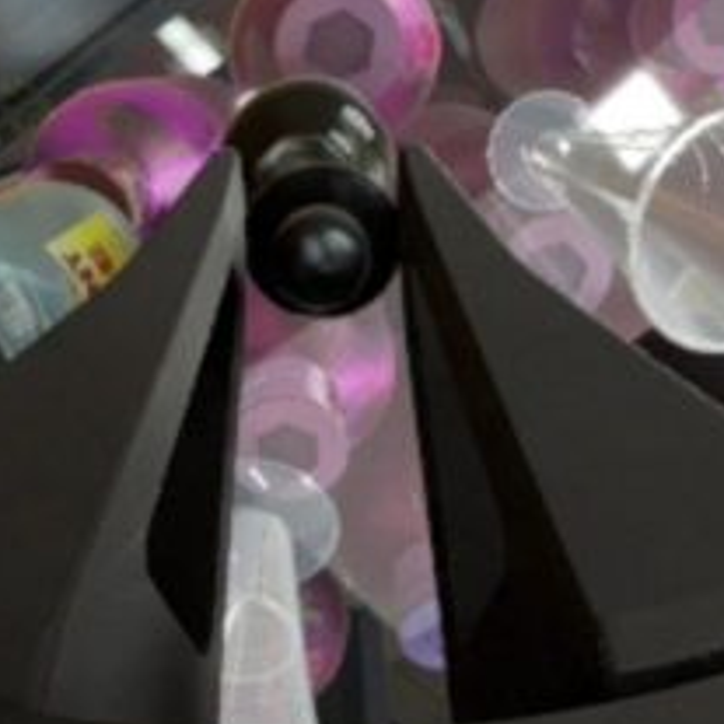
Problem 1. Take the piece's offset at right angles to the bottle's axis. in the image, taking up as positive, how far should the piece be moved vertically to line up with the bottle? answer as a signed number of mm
+4 mm

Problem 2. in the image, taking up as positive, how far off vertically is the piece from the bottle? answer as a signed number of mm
-4 mm

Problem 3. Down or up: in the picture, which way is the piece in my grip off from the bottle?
down

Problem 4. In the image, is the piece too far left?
No

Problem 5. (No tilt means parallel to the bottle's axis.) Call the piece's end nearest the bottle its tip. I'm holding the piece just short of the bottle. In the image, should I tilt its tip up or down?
Up

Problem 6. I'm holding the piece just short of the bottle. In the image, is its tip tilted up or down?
Down
